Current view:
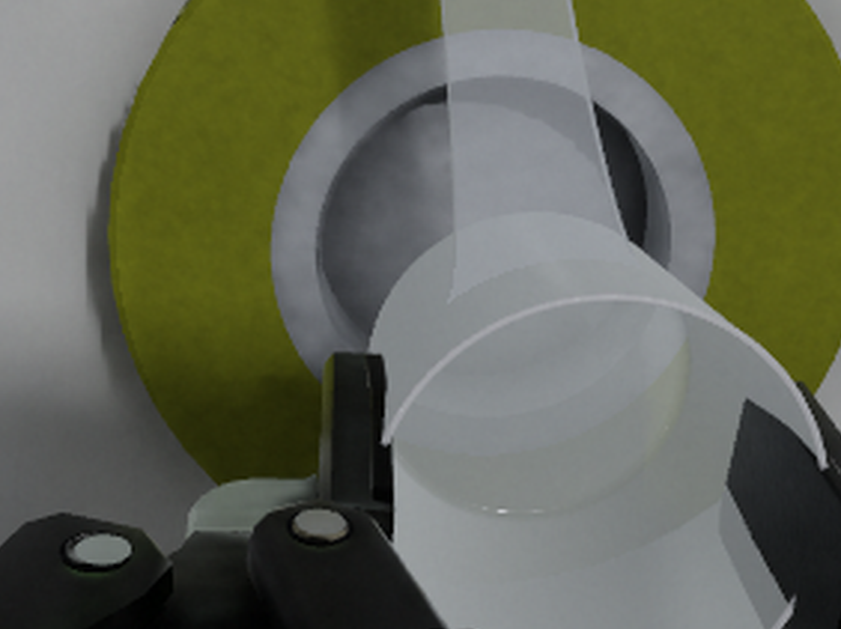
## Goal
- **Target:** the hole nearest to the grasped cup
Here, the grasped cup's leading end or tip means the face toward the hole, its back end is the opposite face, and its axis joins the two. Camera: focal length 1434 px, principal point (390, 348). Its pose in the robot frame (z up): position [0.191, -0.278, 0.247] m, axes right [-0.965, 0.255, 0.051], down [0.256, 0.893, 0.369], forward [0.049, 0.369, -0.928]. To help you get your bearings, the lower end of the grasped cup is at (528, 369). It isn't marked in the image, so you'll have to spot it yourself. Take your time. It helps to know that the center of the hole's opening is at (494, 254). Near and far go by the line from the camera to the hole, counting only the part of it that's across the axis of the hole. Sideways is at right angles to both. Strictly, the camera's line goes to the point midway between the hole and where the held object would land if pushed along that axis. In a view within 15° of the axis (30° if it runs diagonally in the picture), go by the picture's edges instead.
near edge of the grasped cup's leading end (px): (472, 221)
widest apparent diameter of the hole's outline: 358 px
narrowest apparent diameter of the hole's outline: 336 px
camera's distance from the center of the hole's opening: 19.8 cm
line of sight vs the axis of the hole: 19°
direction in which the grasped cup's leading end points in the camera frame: [-0.05, -0.30, 0.95]
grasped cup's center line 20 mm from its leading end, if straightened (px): (551, 432)
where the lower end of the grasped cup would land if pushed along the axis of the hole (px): (516, 336)
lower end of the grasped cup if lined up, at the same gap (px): (504, 282)
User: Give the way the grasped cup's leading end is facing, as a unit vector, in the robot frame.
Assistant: [0.02, 0.07, -1.00]
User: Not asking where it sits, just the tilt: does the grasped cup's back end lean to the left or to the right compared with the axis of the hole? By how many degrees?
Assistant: right, 2°
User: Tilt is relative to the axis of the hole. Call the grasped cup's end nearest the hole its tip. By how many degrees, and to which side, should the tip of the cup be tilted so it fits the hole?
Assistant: 2° to the right
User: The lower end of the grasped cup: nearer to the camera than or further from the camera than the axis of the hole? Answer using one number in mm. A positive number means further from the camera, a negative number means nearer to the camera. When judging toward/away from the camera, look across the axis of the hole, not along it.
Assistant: 12.6
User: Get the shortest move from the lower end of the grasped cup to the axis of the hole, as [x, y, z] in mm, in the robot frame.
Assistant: [0.2, -12.6, 0.0]
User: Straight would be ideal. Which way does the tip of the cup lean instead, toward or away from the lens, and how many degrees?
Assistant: Away from the lens, 4°
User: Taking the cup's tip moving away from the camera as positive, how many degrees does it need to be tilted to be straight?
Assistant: -4°
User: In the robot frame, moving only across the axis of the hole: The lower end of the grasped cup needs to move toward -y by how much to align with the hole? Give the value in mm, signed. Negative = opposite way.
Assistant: 12.6
